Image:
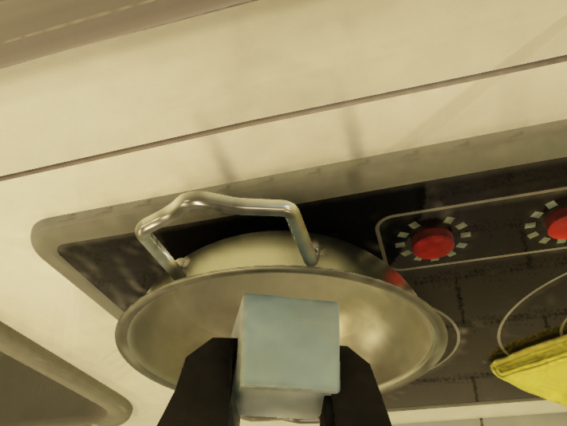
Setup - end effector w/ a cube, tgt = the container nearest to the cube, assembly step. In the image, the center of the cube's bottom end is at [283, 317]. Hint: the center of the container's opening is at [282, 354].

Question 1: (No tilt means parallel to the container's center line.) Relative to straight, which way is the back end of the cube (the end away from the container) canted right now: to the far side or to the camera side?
Far side
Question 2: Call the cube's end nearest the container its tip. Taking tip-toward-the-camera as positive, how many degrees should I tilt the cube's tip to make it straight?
-2 degrees
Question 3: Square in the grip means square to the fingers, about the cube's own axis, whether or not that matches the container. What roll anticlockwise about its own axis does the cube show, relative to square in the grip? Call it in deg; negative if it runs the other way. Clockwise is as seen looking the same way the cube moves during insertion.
-12
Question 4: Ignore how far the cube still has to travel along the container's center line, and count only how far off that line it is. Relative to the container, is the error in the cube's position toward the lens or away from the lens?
Toward the lens
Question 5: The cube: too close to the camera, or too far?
Too close
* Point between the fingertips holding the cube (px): [281, 362]
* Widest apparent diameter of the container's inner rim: 308 px
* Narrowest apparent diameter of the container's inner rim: 128 px
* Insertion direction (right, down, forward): [0.01, -0.87, 0.49]
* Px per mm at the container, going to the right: 3.3
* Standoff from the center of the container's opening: 1.4 mm
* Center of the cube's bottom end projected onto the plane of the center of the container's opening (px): [283, 312]
